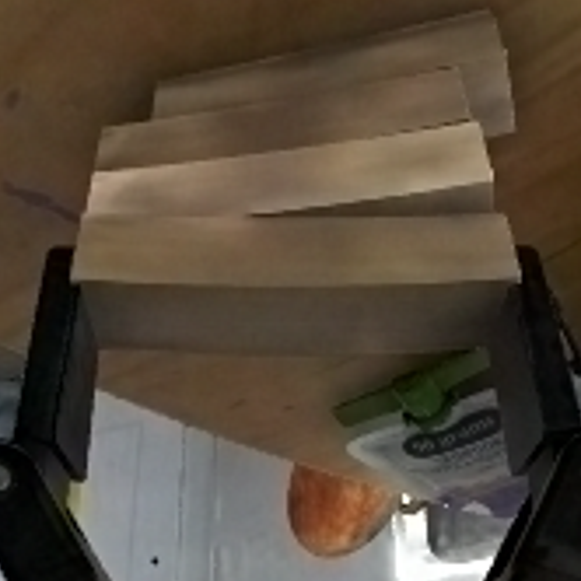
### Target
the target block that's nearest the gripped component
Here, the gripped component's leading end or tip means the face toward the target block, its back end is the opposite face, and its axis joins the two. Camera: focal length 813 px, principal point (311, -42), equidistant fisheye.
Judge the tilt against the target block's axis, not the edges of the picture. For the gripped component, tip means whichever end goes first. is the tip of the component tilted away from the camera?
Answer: yes
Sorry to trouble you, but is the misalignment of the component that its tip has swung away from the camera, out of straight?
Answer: Yes
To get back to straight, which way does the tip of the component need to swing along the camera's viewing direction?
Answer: Toward the camera
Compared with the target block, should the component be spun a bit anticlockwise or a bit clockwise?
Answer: anticlockwise
